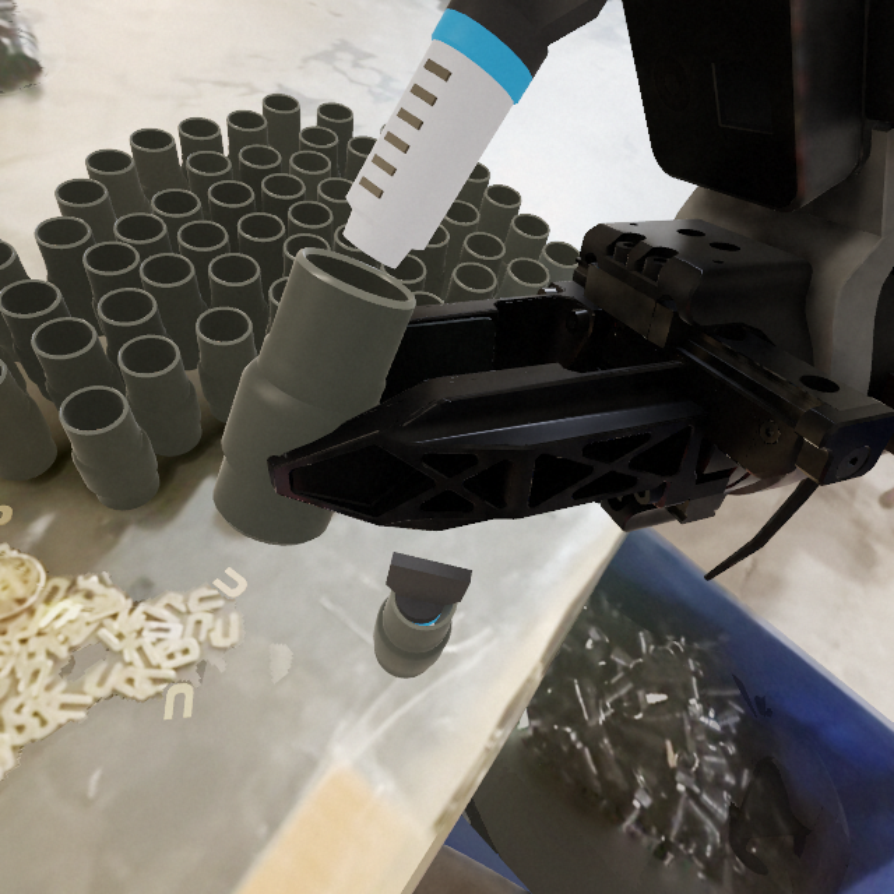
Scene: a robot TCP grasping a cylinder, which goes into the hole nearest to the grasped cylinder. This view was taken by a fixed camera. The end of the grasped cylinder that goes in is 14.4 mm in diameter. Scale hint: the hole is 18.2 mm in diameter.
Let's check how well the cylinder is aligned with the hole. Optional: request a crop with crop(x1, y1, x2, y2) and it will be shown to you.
crop(160, 0, 580, 420)
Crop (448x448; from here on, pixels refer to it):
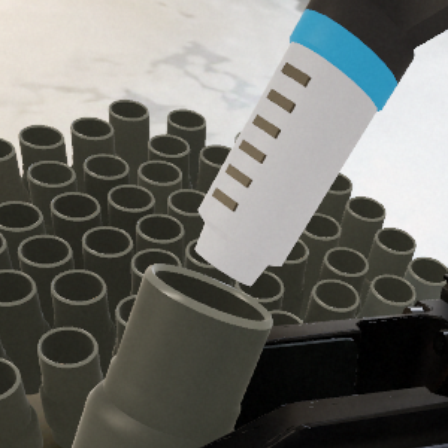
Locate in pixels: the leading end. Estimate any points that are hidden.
(223, 267)
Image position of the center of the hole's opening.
(212, 292)
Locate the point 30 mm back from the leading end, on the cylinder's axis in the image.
(334, 78)
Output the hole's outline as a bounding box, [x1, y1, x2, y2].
[154, 266, 267, 319]
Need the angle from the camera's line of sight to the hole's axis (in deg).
78°
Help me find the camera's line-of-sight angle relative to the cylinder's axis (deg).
83°
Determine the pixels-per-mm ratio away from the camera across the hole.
1.4
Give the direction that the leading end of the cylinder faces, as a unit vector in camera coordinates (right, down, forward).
[-0.55, 0.77, 0.32]
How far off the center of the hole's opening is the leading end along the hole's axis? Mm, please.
4.2 mm
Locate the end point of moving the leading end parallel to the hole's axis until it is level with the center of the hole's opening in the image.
(213, 293)
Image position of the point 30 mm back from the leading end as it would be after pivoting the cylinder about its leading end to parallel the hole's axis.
(302, 55)
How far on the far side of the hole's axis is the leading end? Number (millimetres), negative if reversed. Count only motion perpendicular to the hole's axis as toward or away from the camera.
0.0
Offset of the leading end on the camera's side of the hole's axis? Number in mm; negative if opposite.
0.0
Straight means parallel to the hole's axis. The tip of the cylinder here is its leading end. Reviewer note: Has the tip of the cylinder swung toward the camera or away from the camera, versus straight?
The tip has swung 2° toward the camera.
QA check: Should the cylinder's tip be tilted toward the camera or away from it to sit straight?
The tip should be tilted 2° away from the camera.
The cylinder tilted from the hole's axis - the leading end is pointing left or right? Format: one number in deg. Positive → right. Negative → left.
-10
